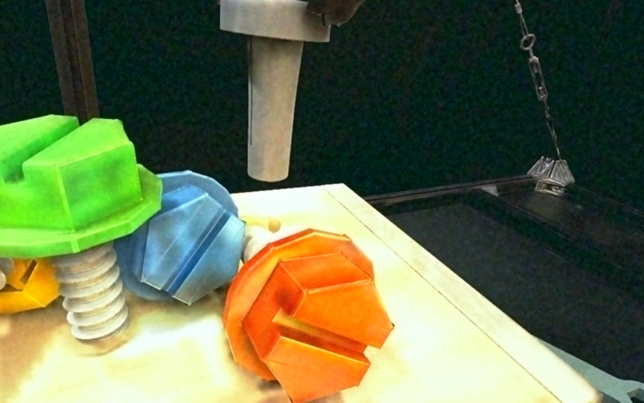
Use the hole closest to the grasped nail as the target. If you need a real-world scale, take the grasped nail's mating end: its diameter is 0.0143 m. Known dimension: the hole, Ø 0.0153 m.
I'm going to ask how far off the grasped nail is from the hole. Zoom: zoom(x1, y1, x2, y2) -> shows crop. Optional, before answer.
zoom(130, 30, 390, 290)
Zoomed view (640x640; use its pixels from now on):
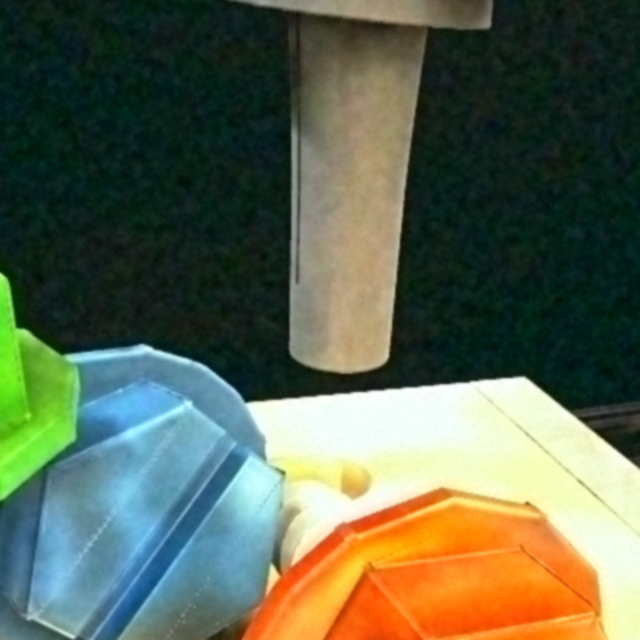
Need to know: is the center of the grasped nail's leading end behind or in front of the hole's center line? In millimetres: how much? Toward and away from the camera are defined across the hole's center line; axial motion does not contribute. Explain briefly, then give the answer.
Bottom at (339, 354), hole at (320, 478)
Gap along the axis ≈ 19.4 mm
Pushed straight in, it lands at (332, 474)
Its miss has a component of 4.9 px away from the viewer
Scale that way ≈ 3.23 px/mm
Offset = 4.9 / 3.23 = 1.5 mm
Answer: 1.5 mm behind
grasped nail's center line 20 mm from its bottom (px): (347, 216)
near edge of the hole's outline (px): (318, 504)
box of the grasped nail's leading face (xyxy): [289, 337, 388, 373]
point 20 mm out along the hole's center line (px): (326, 354)
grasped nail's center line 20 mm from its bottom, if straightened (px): (347, 216)
